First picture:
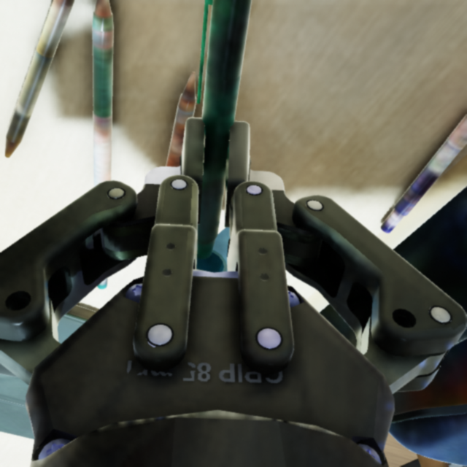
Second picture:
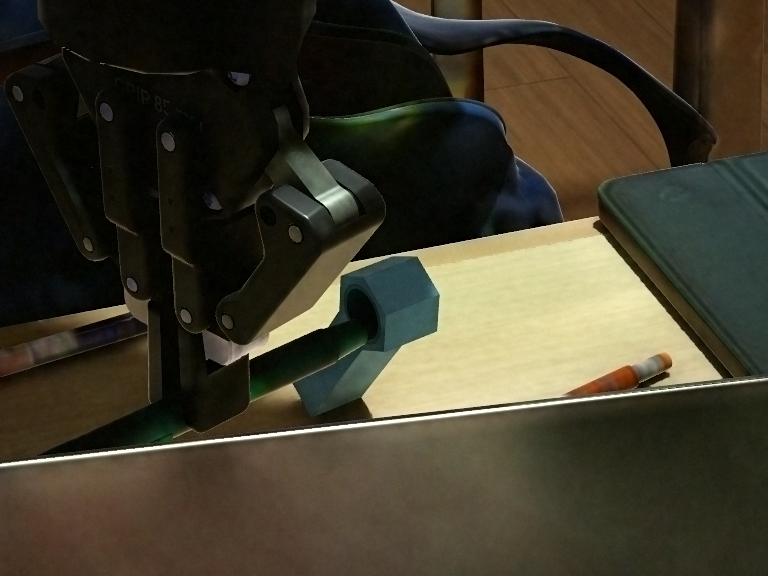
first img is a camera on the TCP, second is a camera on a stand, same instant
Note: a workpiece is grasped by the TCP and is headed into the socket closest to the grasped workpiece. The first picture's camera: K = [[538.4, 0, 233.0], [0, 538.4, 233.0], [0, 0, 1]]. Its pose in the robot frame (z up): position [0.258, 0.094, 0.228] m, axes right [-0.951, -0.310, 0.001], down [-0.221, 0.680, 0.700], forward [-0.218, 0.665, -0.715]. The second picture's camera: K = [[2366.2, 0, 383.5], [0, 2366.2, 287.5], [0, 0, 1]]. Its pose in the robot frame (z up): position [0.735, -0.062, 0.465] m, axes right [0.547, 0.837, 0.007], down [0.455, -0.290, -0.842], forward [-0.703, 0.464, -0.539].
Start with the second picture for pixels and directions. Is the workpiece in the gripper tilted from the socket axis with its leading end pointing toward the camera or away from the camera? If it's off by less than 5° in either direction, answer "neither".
away

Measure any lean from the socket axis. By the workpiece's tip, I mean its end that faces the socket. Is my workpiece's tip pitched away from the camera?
Yes.

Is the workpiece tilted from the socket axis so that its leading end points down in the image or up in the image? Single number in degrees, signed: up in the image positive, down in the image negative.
2.2

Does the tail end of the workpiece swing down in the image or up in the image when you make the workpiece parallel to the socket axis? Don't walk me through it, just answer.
up
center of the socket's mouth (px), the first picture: (206, 263)
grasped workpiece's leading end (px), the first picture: (202, 251)
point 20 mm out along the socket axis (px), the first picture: (216, 234)
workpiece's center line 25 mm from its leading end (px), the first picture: (206, 215)
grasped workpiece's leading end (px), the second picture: (358, 331)
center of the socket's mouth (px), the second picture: (362, 314)
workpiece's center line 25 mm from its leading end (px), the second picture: (299, 358)
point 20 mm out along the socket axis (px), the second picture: (309, 334)
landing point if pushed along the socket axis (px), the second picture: (367, 328)
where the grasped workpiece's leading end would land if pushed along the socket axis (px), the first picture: (200, 256)
